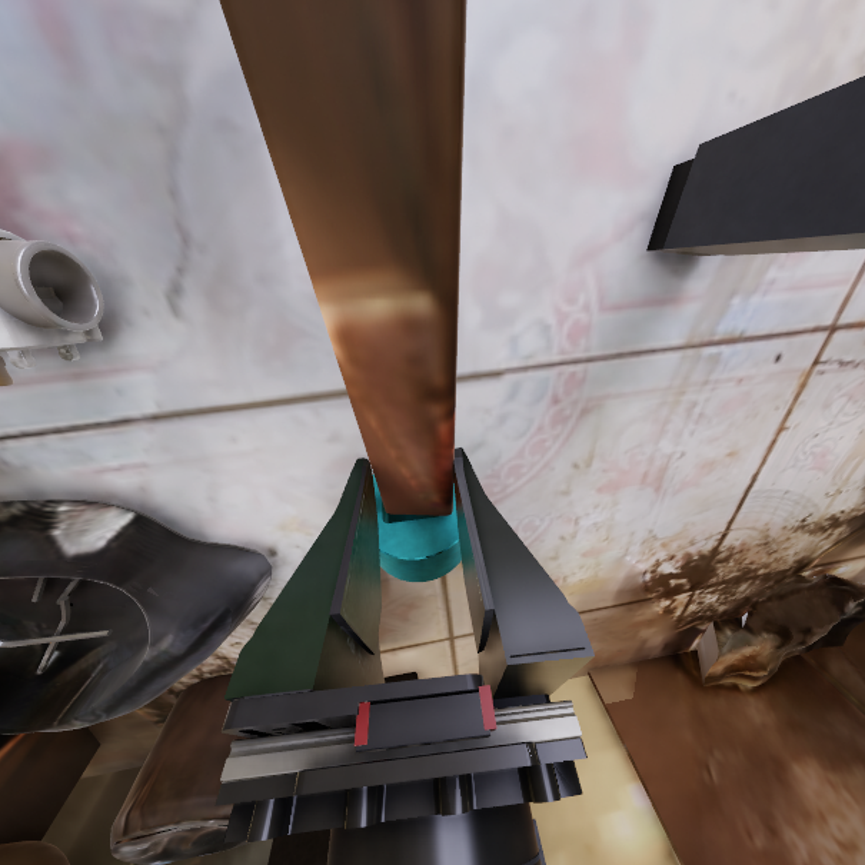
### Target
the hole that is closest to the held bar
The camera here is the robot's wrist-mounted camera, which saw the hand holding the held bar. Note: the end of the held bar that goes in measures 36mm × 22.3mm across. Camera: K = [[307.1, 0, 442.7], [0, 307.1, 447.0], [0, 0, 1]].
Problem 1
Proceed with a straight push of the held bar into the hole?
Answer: No. Turn the held bar 10 deg counterclockwise, as seen from its back end. Shift the held bar 2.8 mm left. Then push it straight in.
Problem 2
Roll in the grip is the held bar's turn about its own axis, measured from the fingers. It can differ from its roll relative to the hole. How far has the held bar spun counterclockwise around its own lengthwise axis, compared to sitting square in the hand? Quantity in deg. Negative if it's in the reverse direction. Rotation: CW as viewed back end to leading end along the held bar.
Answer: -7
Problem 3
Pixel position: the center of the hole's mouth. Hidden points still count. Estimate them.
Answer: [415, 500]
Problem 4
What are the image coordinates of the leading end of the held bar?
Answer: [420, 496]
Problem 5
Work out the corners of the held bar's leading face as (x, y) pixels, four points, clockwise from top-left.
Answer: [390, 478], [453, 480], [452, 516], [384, 513]
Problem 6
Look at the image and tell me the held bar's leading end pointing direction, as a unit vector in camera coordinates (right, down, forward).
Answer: [0.01, 0.63, 0.78]
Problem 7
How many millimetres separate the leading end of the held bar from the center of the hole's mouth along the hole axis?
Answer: 3.2 mm
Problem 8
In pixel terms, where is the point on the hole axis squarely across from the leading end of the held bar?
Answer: [415, 497]
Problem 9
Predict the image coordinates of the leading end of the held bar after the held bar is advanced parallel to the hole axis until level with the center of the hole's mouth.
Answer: [420, 499]
